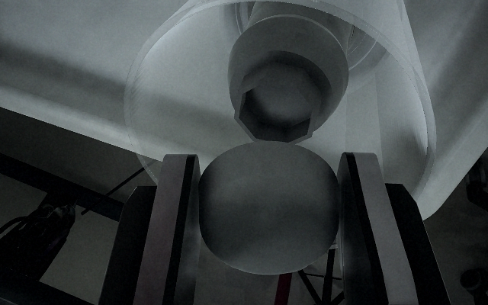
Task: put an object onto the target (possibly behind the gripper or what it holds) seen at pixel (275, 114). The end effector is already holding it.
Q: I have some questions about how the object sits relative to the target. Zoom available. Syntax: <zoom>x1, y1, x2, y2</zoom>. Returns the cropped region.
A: <zoom>130, 0, 410, 280</zoom>
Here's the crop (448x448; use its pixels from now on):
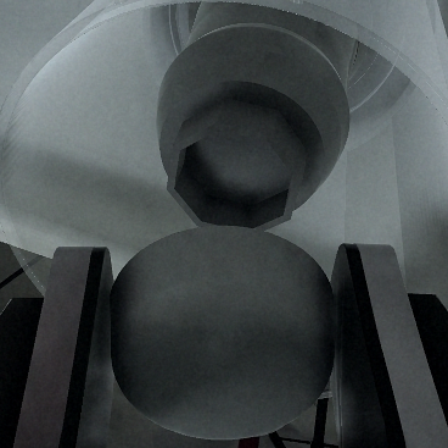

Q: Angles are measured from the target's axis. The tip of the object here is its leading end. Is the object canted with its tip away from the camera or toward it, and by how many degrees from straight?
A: Tip away from the camera, 2.9°

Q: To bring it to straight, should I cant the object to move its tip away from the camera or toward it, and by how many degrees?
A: Tip toward the camera, 2.9°

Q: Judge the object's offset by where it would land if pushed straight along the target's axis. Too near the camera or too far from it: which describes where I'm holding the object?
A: Too near the camera.

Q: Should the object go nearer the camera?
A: No

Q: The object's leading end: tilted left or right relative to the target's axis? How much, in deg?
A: 11.2° left

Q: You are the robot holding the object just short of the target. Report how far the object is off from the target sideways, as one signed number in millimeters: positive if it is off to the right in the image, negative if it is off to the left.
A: +3.6 mm

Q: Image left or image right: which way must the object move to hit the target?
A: Image left
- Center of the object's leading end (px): [220, 313]
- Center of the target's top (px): [232, 183]
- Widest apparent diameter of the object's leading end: 226 px
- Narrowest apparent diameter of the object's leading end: 160 px
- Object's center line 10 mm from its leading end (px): [222, 369]
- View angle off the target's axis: 36.6°
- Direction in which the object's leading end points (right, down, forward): [0.02, -0.64, 0.77]
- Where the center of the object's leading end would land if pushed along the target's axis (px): [257, 168]
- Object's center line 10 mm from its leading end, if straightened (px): [206, 368]
